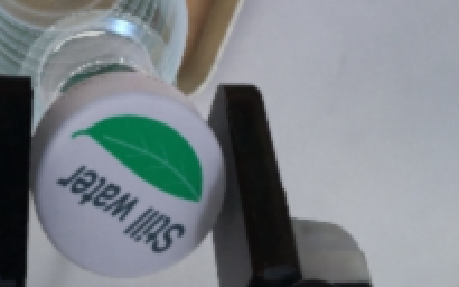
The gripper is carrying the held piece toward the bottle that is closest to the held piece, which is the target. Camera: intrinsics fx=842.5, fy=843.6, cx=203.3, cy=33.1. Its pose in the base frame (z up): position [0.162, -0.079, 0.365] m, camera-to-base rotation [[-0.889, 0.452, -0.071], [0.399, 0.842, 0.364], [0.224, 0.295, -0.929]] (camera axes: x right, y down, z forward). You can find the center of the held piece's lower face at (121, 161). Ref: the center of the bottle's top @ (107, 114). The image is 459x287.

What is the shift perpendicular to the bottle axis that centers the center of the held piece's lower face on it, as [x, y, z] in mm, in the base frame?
[0.0, 0.0, 0.0]

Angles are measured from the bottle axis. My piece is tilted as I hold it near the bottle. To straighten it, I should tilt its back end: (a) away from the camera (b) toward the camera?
a

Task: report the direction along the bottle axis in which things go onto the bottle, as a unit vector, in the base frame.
[0.00, 0.00, -1.00]

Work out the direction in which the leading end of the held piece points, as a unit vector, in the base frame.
[0.07, 0.15, -0.99]
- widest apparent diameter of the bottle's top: 126 px
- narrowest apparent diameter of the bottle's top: 114 px
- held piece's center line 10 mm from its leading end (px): (128, 177)
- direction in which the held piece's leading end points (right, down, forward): [-0.22, -0.13, 0.97]
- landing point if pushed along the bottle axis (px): (106, 114)
